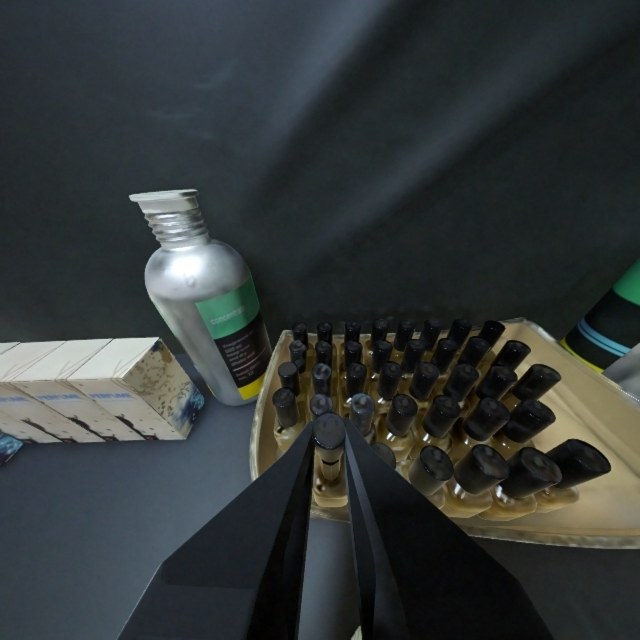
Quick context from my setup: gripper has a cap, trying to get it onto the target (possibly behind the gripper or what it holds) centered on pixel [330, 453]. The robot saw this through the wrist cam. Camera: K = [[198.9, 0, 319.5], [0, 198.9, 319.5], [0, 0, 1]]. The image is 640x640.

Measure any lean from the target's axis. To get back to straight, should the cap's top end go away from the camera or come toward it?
Away
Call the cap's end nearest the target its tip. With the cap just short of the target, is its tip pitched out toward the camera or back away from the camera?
Back away from the camera
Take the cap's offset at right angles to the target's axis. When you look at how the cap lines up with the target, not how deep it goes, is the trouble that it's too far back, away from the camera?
Yes
